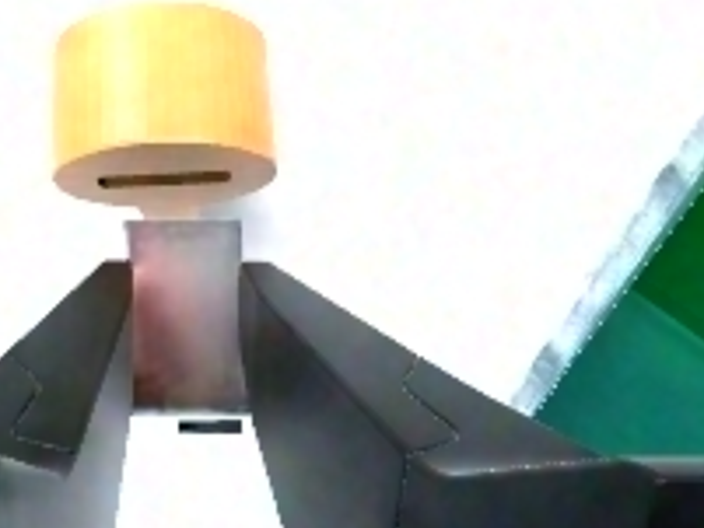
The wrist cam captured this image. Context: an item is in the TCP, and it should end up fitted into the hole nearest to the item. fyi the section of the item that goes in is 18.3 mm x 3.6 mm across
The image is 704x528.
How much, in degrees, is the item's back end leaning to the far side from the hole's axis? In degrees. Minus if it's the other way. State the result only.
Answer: -3

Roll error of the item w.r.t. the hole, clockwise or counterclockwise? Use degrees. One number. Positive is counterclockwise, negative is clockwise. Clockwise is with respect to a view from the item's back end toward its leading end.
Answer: -5

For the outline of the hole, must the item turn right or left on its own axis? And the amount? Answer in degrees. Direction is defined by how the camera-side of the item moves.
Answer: left, 5°

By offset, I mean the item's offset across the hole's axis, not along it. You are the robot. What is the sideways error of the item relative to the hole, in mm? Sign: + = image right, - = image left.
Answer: +2.4 mm

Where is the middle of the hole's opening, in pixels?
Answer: [164, 179]

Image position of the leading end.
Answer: [181, 220]

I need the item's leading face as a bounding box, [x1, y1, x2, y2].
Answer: [122, 216, 240, 223]

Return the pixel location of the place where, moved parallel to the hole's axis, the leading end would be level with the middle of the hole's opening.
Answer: [179, 179]

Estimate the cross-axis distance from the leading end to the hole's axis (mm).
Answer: 2.4 mm
